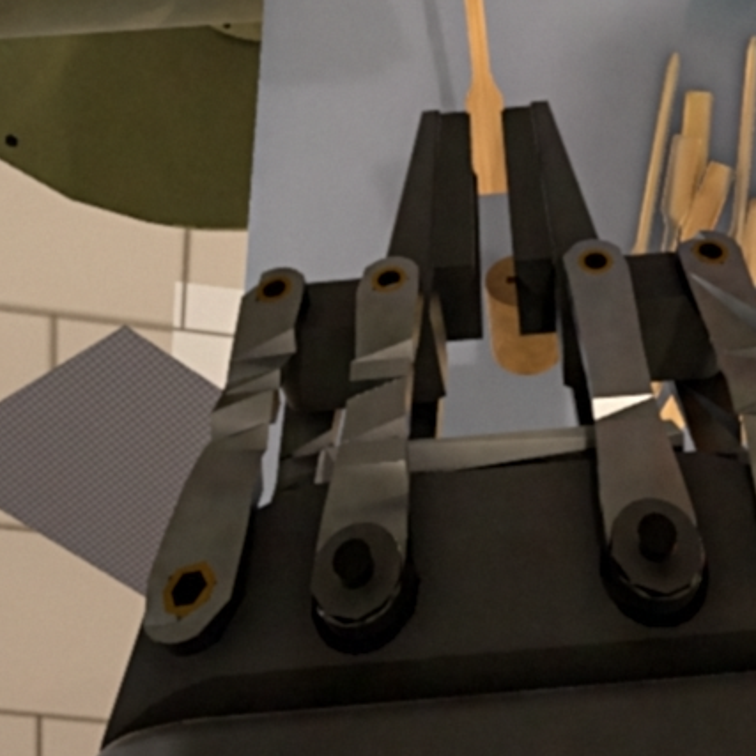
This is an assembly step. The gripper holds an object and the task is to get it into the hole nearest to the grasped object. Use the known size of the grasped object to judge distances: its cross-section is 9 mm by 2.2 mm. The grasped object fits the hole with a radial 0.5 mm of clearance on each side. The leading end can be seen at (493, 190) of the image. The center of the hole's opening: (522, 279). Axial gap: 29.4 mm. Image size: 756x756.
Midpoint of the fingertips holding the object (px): (489, 149)
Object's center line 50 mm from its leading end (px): (475, 13)
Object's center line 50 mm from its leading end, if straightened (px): (476, 14)
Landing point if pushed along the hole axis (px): (501, 272)

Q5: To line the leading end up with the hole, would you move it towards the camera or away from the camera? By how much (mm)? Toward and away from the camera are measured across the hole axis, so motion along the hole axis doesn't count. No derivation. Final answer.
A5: Towards, 3.6 mm

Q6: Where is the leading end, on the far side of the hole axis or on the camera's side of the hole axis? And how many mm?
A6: Far side, 3.6 mm

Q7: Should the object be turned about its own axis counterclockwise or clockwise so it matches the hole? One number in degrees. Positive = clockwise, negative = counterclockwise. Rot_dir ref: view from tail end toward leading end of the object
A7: -1

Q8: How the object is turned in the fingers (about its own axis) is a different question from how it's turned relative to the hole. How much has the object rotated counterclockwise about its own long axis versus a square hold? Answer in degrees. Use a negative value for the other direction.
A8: -1

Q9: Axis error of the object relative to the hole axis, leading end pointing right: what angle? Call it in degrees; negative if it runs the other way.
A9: 0
